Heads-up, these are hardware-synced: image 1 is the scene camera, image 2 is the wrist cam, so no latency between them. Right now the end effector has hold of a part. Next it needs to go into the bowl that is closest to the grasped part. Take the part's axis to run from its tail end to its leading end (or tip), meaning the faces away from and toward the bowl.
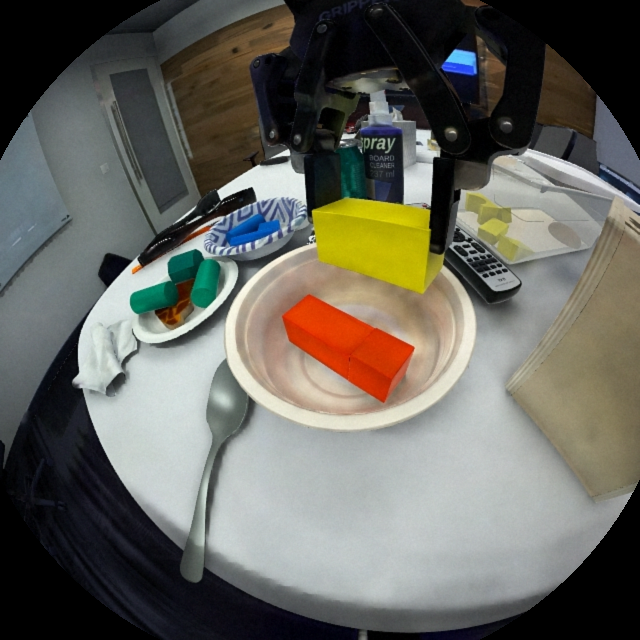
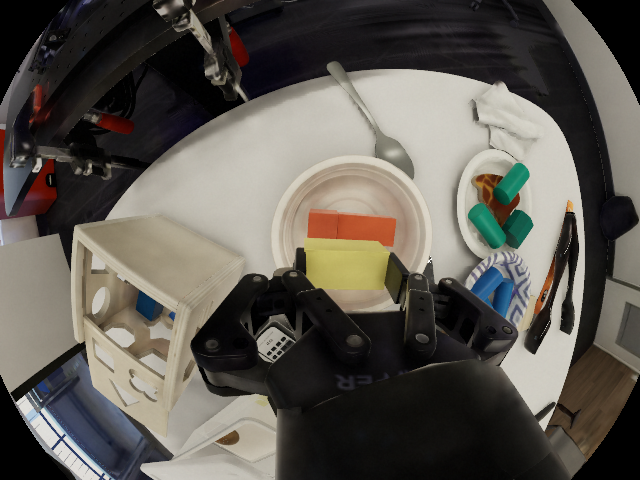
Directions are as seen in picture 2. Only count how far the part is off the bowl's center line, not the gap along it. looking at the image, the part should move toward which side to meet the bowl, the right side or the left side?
the right side

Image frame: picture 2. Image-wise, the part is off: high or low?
Low

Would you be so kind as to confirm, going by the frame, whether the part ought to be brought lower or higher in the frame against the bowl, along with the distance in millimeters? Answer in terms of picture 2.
Higher, 9.0 mm

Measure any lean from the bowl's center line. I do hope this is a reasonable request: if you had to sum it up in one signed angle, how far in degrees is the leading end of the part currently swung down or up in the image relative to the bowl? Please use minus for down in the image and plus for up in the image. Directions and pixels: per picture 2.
+7°

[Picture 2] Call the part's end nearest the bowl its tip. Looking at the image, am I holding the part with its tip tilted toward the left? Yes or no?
Yes

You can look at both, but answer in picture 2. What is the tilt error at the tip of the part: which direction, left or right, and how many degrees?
Left, 3°

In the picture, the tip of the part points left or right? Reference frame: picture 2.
left
